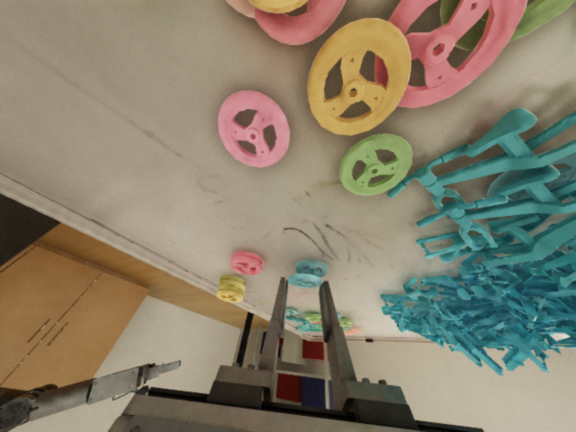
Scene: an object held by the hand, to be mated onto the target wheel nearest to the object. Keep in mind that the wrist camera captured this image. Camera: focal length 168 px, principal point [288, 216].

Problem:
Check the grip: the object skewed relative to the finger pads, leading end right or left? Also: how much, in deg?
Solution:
Unclear from this view: probably between 21 degrees left and 20 degrees right. I'd look again from closer, or from another side.

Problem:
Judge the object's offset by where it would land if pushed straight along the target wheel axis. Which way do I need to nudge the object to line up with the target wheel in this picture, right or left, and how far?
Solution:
Right, 6 mm

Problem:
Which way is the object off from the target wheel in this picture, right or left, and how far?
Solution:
Left, 6 mm

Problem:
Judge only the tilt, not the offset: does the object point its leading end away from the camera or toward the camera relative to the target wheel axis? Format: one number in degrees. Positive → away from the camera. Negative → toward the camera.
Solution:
-6

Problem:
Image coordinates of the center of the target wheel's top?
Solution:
[311, 271]

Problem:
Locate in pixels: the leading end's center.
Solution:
[304, 278]

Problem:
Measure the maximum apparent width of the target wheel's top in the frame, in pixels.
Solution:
33 px

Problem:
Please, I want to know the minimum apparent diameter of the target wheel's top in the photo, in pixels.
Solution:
15 px

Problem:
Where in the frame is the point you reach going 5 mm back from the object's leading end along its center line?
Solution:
[304, 284]

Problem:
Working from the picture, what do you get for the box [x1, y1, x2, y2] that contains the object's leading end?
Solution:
[287, 272, 321, 283]

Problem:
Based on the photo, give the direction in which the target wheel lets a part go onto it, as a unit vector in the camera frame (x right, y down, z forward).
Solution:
[0.10, -0.72, 0.69]

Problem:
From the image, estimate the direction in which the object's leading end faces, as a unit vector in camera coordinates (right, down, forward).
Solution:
[0.09, -0.79, 0.61]

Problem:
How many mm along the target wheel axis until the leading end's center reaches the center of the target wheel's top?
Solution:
6 mm

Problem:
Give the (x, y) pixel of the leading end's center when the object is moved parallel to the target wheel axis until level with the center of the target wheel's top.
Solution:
[304, 271]
